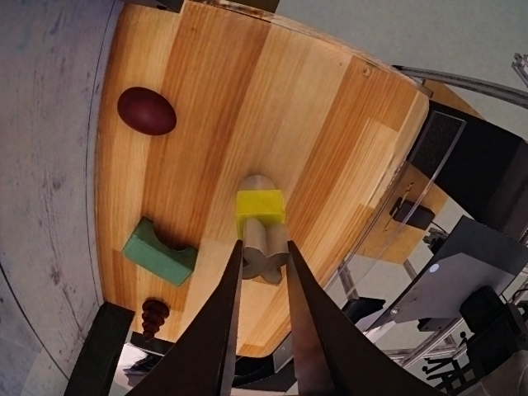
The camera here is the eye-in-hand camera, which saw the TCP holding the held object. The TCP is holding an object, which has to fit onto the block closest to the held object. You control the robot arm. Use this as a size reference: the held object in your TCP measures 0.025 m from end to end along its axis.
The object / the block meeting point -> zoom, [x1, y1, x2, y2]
[200, 190, 300, 290]
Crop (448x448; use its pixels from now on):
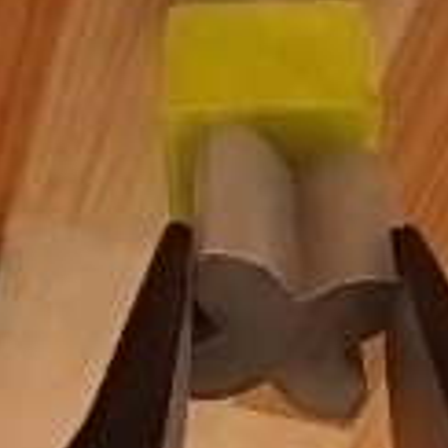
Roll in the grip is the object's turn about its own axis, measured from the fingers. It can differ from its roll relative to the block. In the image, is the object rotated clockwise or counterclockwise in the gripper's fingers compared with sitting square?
clockwise
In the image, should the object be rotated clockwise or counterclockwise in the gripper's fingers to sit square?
counterclockwise
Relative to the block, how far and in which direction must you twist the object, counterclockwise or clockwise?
Twist it 16° counterclockwise.
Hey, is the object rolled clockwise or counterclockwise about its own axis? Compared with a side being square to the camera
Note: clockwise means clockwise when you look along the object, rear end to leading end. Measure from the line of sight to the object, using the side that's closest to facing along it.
Clockwise
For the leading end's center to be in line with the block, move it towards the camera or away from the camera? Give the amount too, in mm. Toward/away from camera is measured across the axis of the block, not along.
Away, 0.4 mm
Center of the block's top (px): (272, 198)
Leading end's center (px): (276, 209)
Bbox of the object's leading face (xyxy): [167, 118, 392, 290]
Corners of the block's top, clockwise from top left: (158, 110), (380, 102), (375, 275), (176, 283)
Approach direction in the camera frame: [-0.04, -0.49, 0.87]
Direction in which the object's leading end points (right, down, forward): [-0.04, -0.50, 0.87]
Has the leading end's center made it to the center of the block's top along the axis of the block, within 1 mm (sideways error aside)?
No
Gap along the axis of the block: 3.1 mm
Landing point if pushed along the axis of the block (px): (275, 195)
